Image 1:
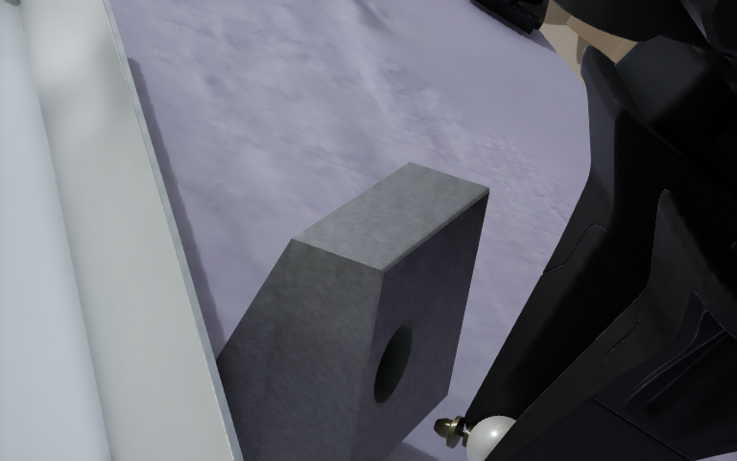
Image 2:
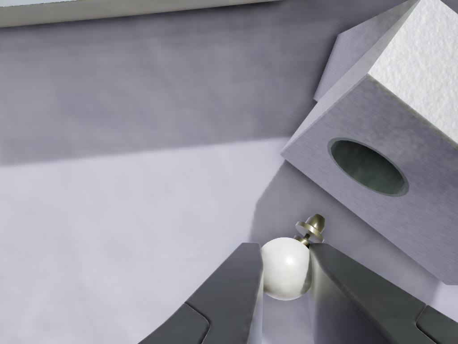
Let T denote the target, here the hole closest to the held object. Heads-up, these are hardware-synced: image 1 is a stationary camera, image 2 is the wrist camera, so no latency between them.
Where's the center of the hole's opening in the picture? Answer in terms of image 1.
(393, 363)
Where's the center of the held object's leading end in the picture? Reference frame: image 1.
(435, 424)
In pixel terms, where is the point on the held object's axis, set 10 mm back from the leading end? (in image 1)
(480, 441)
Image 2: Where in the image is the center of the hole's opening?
(366, 167)
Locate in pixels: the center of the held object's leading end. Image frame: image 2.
(321, 216)
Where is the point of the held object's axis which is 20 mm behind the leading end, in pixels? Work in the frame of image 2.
(268, 291)
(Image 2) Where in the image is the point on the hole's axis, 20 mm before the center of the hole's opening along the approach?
(312, 246)
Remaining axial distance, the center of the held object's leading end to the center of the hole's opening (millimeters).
11.2 mm
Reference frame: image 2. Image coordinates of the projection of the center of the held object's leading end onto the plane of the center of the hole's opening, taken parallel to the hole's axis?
(348, 177)
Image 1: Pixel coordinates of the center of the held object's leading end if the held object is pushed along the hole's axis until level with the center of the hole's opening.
(385, 404)
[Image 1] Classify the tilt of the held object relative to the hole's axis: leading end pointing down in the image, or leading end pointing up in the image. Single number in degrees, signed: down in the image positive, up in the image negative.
0.2
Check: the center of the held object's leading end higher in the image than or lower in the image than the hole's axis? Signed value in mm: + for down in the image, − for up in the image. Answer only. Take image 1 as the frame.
8.3
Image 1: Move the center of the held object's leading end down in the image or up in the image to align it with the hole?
Up
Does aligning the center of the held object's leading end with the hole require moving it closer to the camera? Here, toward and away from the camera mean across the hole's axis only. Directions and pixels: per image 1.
Yes
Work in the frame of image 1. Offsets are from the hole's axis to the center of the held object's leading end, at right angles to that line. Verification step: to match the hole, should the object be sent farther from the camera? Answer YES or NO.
NO
